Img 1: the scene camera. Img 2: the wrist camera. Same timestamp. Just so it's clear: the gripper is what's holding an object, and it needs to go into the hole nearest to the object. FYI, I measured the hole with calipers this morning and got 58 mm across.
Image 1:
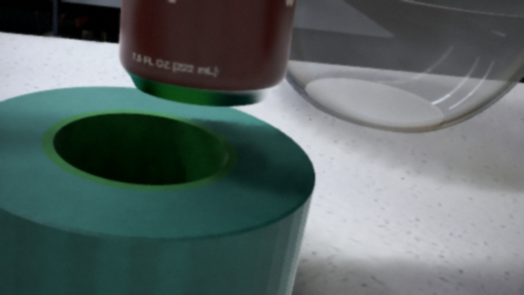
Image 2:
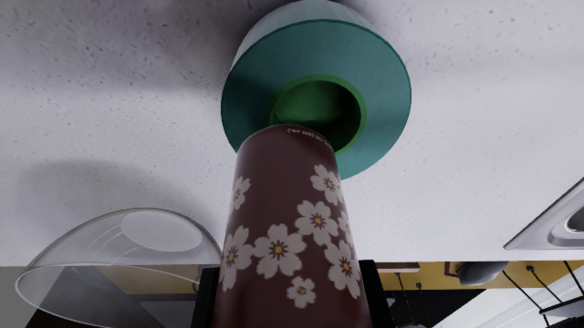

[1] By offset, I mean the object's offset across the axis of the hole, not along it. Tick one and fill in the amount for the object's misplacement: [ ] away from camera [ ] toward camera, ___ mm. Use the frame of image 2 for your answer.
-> Away from camera, 6.6 mm

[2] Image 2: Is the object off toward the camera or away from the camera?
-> away from the camera

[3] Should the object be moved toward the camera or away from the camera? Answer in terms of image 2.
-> toward the camera

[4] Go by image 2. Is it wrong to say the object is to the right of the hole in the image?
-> Yes

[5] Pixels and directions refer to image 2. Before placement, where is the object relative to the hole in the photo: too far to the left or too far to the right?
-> It's too far to the left.

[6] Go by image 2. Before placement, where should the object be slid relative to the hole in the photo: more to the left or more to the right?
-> It should be slid more to the right.

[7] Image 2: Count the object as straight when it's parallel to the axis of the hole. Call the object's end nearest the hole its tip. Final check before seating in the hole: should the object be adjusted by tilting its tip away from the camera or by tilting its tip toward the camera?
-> It should be adjusted by tilting its tip 6° away from the camera.
